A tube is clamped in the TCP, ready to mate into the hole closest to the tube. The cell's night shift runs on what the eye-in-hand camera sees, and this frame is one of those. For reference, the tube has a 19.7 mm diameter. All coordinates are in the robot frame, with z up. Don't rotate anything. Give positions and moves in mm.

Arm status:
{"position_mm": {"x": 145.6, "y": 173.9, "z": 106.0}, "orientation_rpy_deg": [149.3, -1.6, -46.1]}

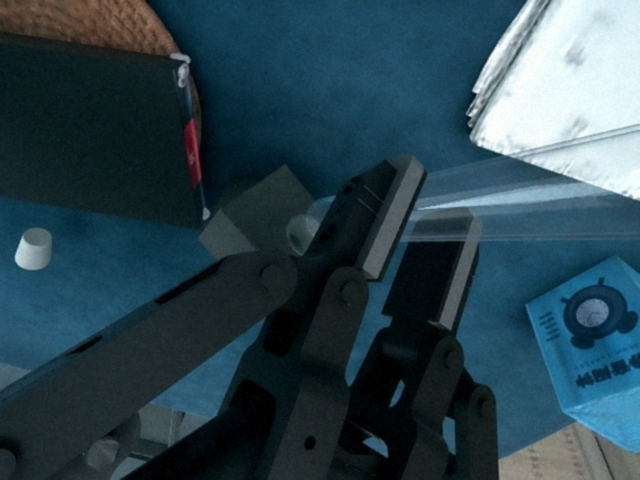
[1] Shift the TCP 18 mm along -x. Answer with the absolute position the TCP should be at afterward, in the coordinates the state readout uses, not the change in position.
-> {"x": 127.6, "y": 173.9, "z": 106.0}
